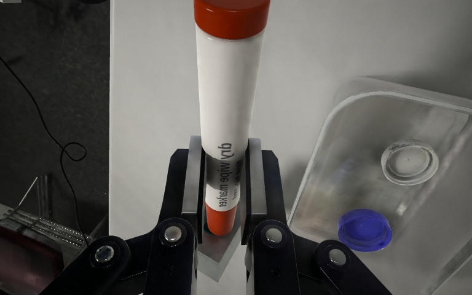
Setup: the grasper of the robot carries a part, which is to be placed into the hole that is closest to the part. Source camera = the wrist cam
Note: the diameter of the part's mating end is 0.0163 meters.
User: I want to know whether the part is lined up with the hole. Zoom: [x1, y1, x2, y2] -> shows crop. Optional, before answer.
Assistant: [180, 180, 280, 280]
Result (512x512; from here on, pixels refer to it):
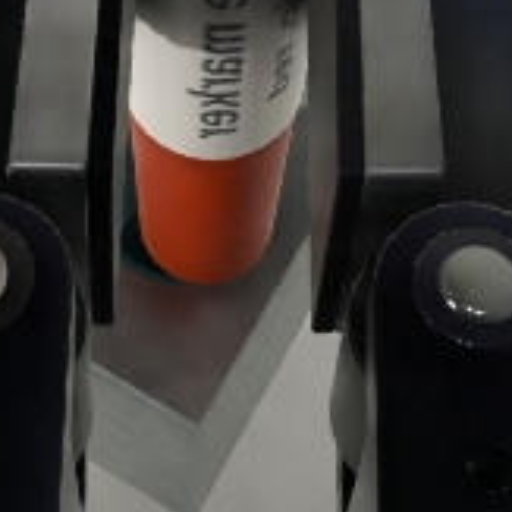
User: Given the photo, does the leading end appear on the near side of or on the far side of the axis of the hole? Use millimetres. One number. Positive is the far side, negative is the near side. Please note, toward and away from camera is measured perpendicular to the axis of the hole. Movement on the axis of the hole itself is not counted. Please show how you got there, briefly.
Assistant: Leading end at (206, 222), hole at (183, 200)
Gap along the axis ≈ 1.6 mm
Pushed straight in, it lands at (206, 227)
Its miss has a component of 26.8 px to the near side
Scale that way ≈ 8.01 px/mm
Offset = 26.8 / 8.01 = 3.3 mm
Answer: -3.3
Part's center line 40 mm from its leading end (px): (215, 54)
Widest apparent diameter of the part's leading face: 131 px
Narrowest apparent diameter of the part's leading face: 124 px
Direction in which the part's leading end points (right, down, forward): [-0.06, 0.61, 0.79]
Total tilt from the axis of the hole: 0°
